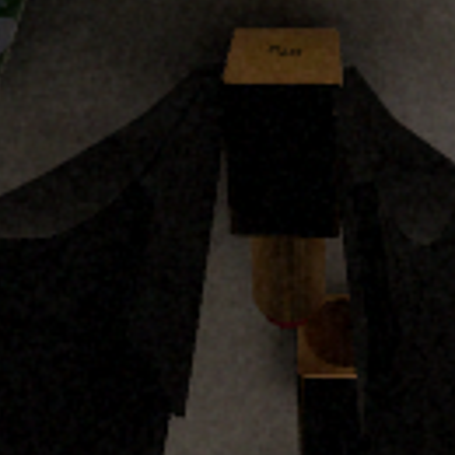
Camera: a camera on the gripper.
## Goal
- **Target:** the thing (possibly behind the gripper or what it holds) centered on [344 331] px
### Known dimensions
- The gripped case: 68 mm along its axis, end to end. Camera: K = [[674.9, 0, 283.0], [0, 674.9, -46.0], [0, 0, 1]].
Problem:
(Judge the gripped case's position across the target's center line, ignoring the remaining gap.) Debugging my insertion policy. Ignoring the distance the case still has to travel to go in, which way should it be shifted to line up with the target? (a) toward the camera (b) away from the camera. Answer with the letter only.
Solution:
b

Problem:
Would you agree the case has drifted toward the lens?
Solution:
Yes

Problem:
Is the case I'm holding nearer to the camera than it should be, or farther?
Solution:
It's nearer than it should be.

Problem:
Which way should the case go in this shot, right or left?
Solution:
It should go right.

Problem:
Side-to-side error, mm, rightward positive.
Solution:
-13.2 mm
